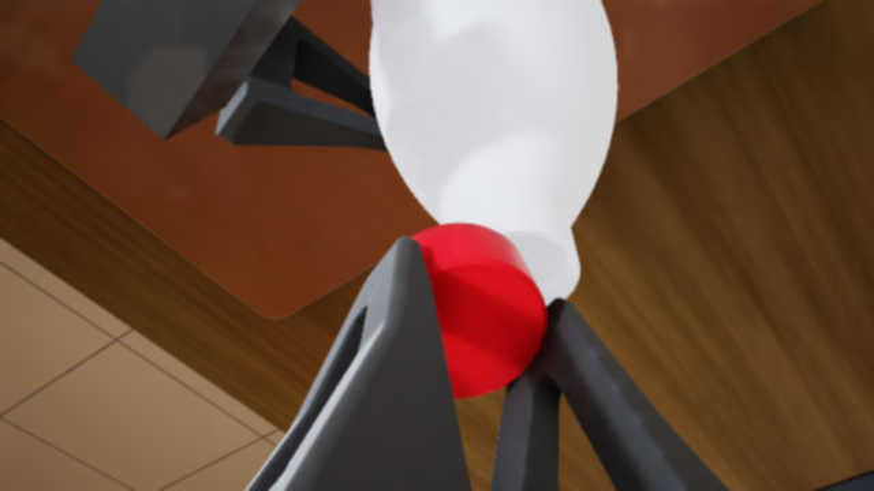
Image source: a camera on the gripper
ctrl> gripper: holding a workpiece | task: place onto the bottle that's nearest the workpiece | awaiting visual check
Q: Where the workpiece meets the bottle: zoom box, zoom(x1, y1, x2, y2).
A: zoom(200, 71, 620, 491)
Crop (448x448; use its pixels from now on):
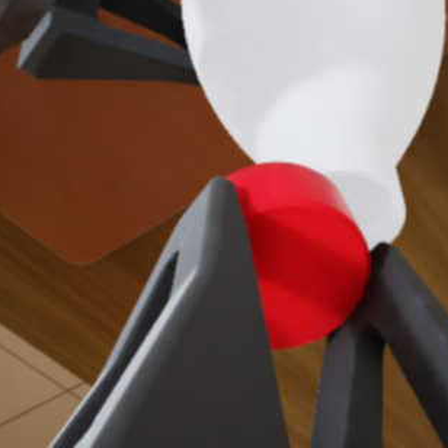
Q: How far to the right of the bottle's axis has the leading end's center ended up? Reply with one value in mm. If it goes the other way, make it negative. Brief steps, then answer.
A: Leading end at [270, 236], bottle at [343, 218]
Gap along the axis ≈ 7.1 mm
Pushed straight on, it lands at [269, 211]
Its miss has a component of 72.2 px left
Scale that way ≈ 5.1 px/mm
Offset = 72.2 / 5.1 = 14.2 mm
Answer: -14.2
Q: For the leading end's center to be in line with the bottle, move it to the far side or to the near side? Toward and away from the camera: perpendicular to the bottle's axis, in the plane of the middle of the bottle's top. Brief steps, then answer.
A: Leading end at [270, 236], bottle at [343, 218]
Gap along the axis ≈ 7.1 mm
Pushed straight on, it lands at [269, 211]
Its miss has a component of 14.2 px to the near side
Scale that way ≈ 3.8 px/mm
Offset = 14.2 / 3.8 = 3.7 mm
Answer: far side
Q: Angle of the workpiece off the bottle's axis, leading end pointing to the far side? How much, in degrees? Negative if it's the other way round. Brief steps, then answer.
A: Leading end at [270, 236]
10 mm back along its center line: [279, 264]
If it were straight, that would be at [272, 274]
The difference has a component of 8.3 px to the near side
At about 3.98 px/mm, that's 8.3 / 3.98 = 2.1 mm
Its back end leans asin(2.1 / 10) = 12° that way, so its leading end points to the far side
Answer: 12
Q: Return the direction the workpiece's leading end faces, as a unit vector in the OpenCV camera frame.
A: [-0.14, -0.44, 0.89]
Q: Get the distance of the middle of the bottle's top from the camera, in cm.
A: 15.2 cm
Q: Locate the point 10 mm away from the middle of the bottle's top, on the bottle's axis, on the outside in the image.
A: [348, 254]
